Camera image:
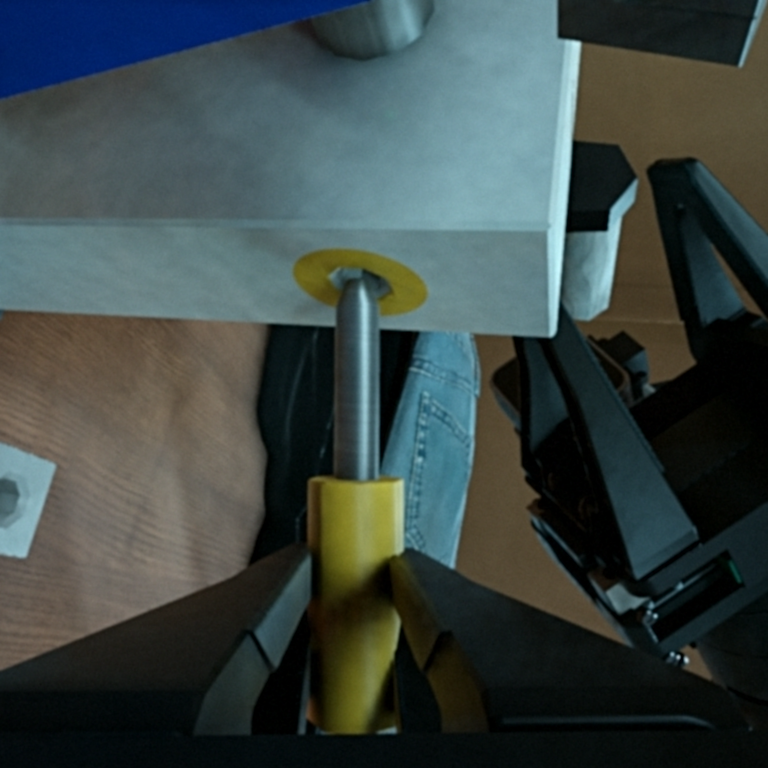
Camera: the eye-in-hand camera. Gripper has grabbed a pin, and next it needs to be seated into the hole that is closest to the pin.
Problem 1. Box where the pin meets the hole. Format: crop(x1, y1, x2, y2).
crop(210, 200, 490, 480)
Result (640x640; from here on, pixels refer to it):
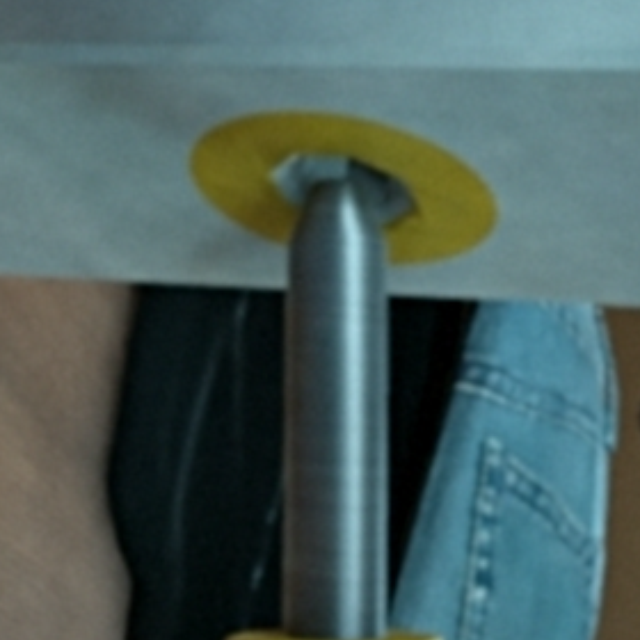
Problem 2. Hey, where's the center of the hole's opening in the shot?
[343, 193]
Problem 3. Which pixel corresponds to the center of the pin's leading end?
[337, 181]
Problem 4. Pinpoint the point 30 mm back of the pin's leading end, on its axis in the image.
[335, 557]
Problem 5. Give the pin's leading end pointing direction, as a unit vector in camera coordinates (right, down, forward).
[0.00, -1.00, 0.05]
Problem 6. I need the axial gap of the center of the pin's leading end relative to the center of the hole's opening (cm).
0.1 cm
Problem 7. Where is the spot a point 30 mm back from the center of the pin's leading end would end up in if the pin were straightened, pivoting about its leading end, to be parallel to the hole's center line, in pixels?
[268, 541]
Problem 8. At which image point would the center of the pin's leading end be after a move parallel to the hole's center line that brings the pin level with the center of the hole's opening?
[340, 167]
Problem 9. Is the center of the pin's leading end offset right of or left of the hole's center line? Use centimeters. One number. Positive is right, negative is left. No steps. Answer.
-0.1
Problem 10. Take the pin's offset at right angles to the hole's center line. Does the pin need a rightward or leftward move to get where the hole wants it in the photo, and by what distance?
Rightward, 1 mm
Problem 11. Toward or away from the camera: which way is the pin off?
Toward the camera
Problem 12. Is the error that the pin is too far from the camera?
No
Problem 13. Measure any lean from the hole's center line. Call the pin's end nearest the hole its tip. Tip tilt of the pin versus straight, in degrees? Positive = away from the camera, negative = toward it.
-15°
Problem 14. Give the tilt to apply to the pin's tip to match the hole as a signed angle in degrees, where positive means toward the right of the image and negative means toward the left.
+10°
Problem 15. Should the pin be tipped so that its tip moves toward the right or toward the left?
Its tip should move toward the right.
